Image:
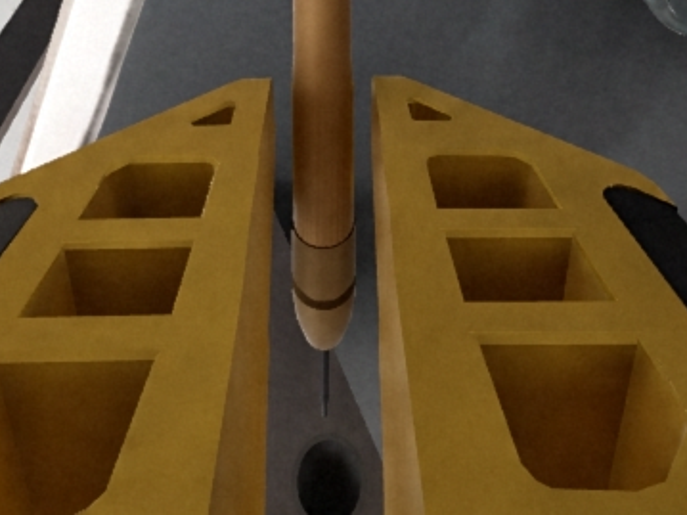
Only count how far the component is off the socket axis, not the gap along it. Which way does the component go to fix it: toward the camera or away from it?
Toward the camera, 1 mm.

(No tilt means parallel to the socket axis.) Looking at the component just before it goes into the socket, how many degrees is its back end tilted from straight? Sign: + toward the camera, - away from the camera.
-8.0°
